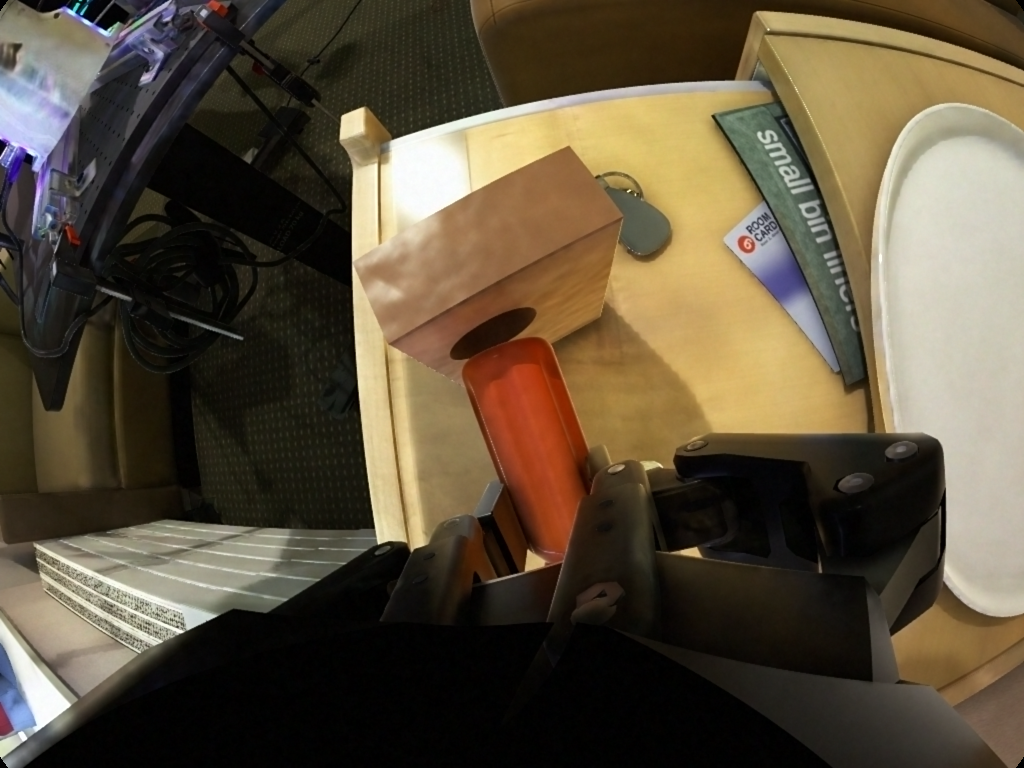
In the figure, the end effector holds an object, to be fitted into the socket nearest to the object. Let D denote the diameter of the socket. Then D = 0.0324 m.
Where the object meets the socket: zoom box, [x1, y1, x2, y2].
[350, 200, 720, 570]
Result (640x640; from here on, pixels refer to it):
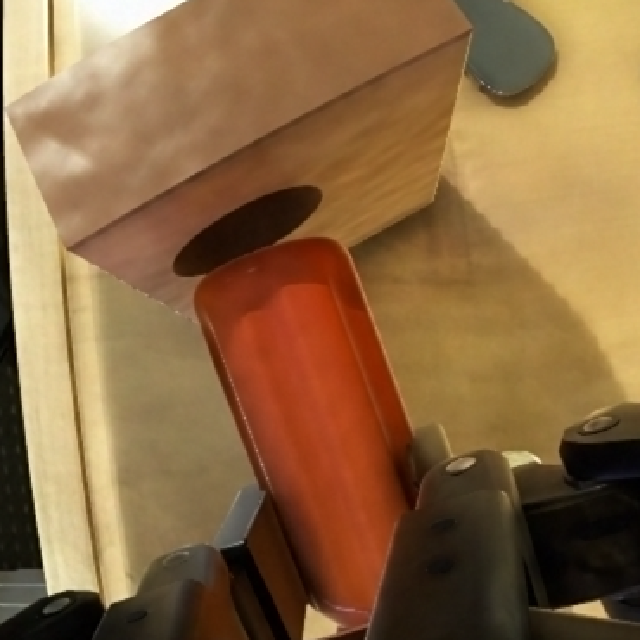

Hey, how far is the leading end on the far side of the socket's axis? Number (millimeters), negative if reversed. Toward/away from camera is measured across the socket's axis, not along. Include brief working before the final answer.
Leading end at [263, 258], socket at [248, 233]
Gap along the axis ≈ 6.7 mm
Pushed straight in, it lands at [246, 228]
Its miss has a component of 5.1 px closer to the camera
Scale that way ≈ 1.57 px/mm
Offset = 5.1 / 1.57 = 3.2 mm
Final answer: -3.2

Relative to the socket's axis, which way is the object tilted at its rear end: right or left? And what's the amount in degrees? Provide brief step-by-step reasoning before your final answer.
Leading end at [263, 258]
50 mm back along its center line: [353, 513]
If it were straight, that would be at [393, 499]
The difference has a component of 42.4 px left
At about 5.53 px/mm, that's 42.4 / 5.53 = 7.7 mm
Its rear end leans asin(7.7 / 50) = 9° that way, so its leading end points right
Final answer: left, 9°

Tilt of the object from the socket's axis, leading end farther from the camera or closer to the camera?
closer
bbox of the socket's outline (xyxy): [172, 185, 322, 276]
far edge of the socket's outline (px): [259, 252]
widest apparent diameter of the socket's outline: 169 px
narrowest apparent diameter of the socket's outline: 49 px
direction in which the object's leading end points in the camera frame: [-0.33, -0.94, 0.08]
